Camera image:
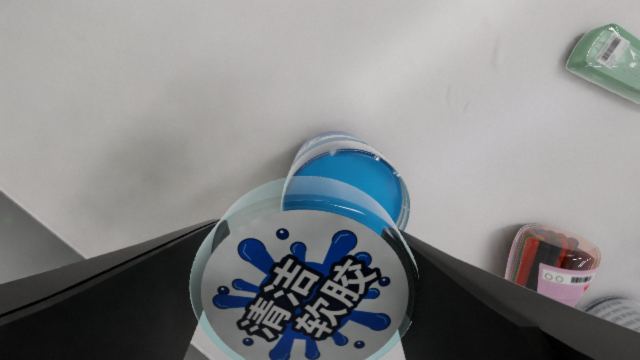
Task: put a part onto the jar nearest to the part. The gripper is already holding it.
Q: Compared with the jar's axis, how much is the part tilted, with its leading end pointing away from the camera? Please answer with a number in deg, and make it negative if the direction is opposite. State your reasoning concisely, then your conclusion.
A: Leading end at (307, 266)
10 mm back along its center line: (306, 287)
If it were straight, that would be at (306, 287)
The difference has a component of 0.1 px nearer to the camera
At about 2.64 px/mm, that's 0.1 / 2.64 = 0.0 mm
Its tail end leans asin(0.0 / 10) = 0° that way
=> 0
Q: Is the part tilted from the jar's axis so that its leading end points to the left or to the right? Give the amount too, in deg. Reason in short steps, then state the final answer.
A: Leading end at (307, 266)
10 mm back along its center line: (306, 287)
If it were straight, that would be at (306, 287)
The difference has a component of 0.4 px to the left
At about 3.27 px/mm, that's 0.4 / 3.27 = 0.1 mm
Its tail end leans asin(0.1 / 10) = 1° that way, so its leading end points to the right
=> Right, 1°
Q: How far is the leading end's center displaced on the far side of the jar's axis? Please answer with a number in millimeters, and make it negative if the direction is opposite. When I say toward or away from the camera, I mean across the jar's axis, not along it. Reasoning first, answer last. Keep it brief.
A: Leading end at (307, 266), jar at (345, 214)
Gap along the axis ≈ 34.1 mm
Pushed straight on, it lands at (309, 219)
Its miss has a component of 0.9 px further from the camera
Scale that way ≈ 1.85 px/mm
Offset = 0.9 / 1.85 = 0.5 mm
=> 0.5
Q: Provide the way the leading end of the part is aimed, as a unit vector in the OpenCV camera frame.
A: [-0.01, -0.31, 0.95]
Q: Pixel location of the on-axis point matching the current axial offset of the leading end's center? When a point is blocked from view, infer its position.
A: (358, 259)
